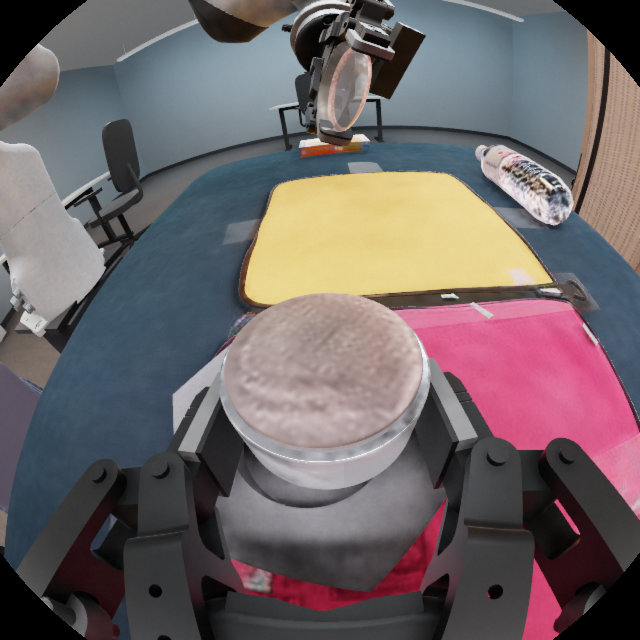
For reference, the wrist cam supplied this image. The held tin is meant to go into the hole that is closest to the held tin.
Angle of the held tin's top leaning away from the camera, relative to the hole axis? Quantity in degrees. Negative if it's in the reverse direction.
6

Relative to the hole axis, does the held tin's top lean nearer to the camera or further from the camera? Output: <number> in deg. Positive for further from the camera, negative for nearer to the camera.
6

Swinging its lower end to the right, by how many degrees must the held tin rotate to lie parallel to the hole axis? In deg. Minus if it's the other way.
5

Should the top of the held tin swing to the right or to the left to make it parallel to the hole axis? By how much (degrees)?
5° left

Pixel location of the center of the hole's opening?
(306, 424)

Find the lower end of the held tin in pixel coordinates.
(327, 406)

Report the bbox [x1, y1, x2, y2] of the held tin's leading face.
[243, 344, 413, 489]

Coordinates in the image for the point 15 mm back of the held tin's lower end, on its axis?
(324, 380)

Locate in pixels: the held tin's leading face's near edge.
(360, 483)

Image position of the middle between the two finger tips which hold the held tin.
(327, 393)

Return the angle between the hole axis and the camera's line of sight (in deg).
22

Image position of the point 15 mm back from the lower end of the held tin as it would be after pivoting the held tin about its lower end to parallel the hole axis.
(322, 385)

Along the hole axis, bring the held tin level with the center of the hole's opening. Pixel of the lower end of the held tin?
(330, 418)
